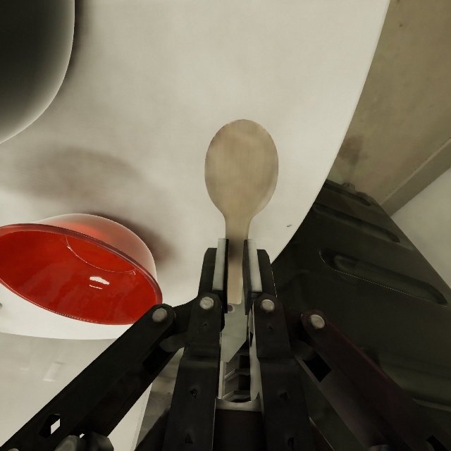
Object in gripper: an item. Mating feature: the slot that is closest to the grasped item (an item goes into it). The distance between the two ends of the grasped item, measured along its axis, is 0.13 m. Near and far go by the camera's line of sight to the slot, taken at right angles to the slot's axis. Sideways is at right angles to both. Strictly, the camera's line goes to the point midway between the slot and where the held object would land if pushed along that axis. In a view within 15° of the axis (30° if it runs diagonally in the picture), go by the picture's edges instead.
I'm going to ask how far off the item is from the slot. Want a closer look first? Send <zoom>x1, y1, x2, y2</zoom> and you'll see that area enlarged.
<zoom>190, 250, 290, 350</zoom>
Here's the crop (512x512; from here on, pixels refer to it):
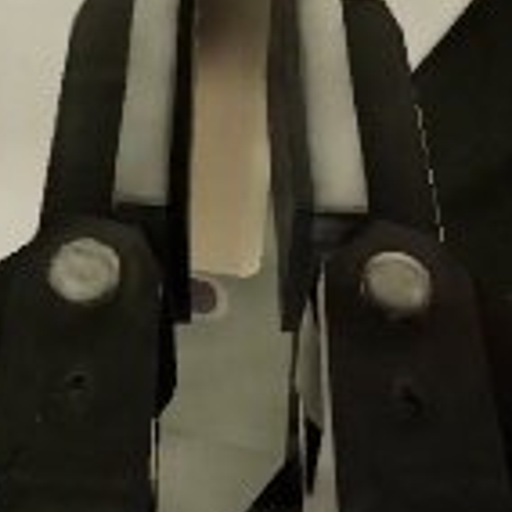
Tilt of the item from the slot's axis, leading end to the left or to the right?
right
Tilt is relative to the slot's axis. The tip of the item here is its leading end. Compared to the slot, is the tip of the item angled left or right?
Right.
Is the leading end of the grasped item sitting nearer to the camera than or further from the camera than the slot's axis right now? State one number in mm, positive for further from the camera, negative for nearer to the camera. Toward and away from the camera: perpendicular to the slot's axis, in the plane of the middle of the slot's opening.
-3.6
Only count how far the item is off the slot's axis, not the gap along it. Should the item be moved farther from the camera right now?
Yes
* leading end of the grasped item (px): (214, 262)
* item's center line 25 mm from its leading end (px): (220, 165)
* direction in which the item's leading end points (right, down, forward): [-0.01, 0.77, 0.63]
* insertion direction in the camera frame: [-0.24, 0.73, 0.63]
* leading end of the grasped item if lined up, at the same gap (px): (204, 233)
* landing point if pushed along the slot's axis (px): (184, 318)
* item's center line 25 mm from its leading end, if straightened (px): (262, 172)
